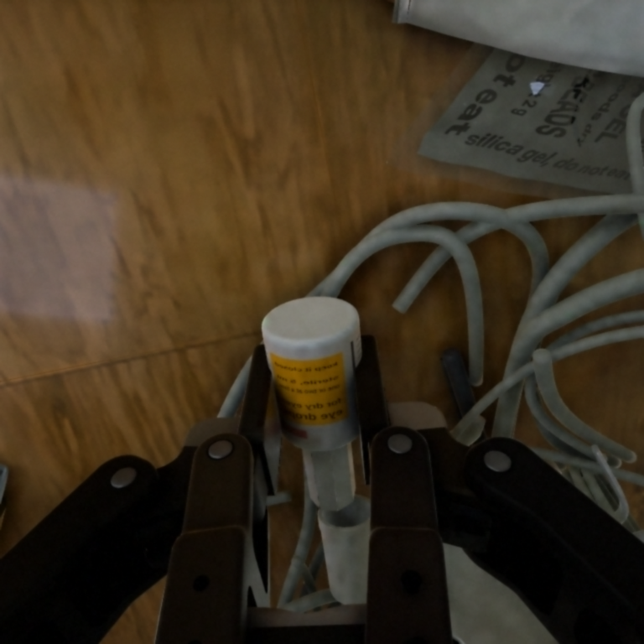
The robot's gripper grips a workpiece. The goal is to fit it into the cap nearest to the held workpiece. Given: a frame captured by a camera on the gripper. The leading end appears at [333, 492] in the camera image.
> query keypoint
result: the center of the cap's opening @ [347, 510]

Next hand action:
Swing the workpiece's tail end 15° away from the camera, pivoting on its leading end. Move the workpiece 3.9 mm right. Then push it straight in.
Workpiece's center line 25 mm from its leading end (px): [325, 433]
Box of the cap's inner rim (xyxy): [322, 495, 372, 527]
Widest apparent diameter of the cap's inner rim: 50 px
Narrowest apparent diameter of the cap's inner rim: 31 px
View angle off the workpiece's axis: 42°
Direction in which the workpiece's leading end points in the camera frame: [0.10, 0.87, 0.47]
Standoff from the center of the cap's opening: 7.4 mm
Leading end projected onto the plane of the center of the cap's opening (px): [335, 512]
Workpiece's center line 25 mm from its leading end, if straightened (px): [325, 421]
